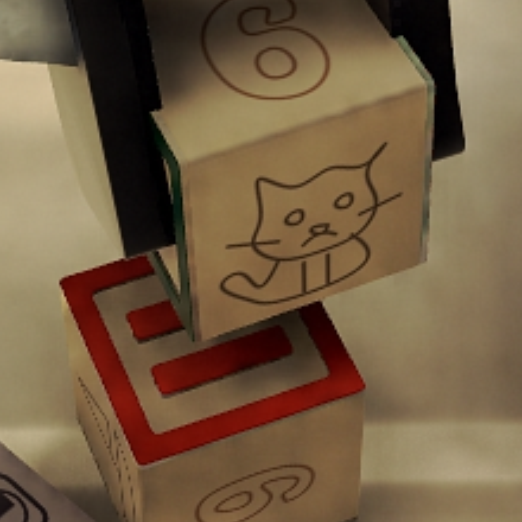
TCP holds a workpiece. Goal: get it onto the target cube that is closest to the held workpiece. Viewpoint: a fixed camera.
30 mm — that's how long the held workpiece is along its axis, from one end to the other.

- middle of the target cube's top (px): (209, 331)
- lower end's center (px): (262, 220)
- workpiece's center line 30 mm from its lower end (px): (255, 37)
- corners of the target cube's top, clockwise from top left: (55, 277), (273, 207), (369, 387), (137, 468)
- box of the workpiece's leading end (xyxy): [104, 105, 427, 346]
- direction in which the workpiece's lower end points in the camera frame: [0.03, 0.68, 0.73]
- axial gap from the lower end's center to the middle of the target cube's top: 9 mm
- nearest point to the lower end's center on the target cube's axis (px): (207, 287)
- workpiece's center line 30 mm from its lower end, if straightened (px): (260, 49)
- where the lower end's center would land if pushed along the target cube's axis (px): (263, 264)

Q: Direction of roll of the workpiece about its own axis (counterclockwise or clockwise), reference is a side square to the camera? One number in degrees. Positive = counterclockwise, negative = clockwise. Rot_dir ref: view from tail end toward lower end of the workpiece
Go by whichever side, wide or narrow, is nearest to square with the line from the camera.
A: +21

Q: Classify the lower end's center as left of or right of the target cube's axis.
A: right

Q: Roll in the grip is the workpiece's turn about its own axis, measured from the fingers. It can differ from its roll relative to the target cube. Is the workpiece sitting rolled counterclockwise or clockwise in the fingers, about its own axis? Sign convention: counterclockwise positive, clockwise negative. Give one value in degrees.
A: +1

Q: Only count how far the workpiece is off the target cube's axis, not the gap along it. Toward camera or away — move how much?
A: 10 mm toward the camera.

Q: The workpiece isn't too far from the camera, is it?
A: Yes, it is.

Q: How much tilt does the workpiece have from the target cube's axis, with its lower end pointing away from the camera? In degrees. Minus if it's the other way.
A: -4

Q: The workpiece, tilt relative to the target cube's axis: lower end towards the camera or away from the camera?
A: towards

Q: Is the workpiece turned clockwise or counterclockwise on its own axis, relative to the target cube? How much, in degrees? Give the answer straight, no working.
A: counterclockwise, 1°
